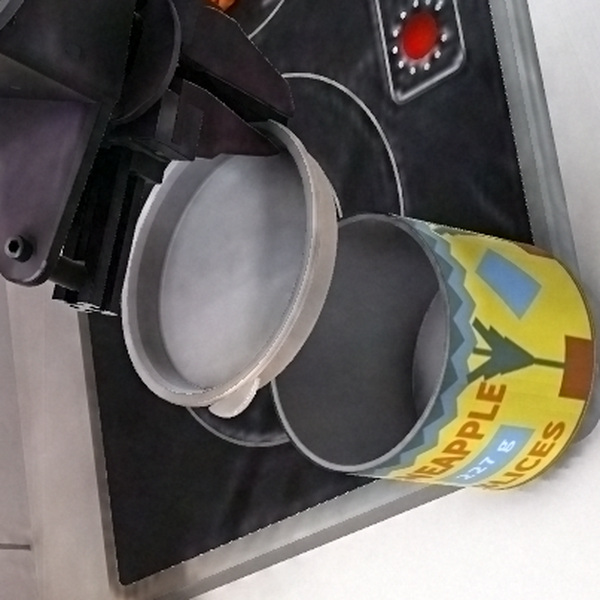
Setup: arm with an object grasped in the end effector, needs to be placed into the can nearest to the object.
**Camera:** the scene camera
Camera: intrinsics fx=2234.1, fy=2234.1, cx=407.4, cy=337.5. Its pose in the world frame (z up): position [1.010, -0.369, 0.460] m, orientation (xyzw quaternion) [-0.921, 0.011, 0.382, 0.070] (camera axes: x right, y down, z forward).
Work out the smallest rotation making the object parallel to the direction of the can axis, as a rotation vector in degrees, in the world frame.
[7, 1, 0]
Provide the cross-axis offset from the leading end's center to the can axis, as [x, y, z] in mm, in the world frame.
[-16.3, -8.8, 0.0]
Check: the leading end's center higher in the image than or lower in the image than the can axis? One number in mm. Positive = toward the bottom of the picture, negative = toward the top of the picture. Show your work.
Leading end at (247, 269), can at (355, 341)
Gap along the axis ≈ 48.5 mm
Pushed straight in, it lands at (404, 299)
Its miss has a component of 50.4 px toward the top of the picture
Scale that way ≈ 4.24 px/mm
Offset = 50.4 / 4.24 = 11.9 mm
=> -11.9
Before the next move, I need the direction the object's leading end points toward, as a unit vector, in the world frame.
[0.02, -0.12, -0.99]
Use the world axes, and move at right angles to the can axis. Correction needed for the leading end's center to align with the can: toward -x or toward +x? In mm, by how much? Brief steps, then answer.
Move toward the bottom of the picture ≈ 11.9 mm, along [-0.20, -0.98, 0.00]
Move further from the camera ≈ 14.2 mm, along [-0.98, 0.20, 0.00]
x: 11.9 × -0.2 + 14.2 × -0.98 = -16.3 mm
=> -x, 16.3 mm
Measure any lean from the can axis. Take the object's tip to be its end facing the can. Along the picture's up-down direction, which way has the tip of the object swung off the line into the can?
Downward
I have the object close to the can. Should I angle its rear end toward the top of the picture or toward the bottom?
Bottom
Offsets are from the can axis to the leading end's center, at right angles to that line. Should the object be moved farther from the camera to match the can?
Yes
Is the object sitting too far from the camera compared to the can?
No
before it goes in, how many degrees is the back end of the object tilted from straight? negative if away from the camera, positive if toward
-3°
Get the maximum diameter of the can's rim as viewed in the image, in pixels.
247 px
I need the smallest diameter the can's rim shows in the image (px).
168 px
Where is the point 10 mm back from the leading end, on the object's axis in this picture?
(212, 258)
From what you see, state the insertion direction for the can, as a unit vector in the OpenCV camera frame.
[0.71, 0.12, 0.70]
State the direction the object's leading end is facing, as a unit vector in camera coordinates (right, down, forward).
[0.71, 0.23, 0.66]
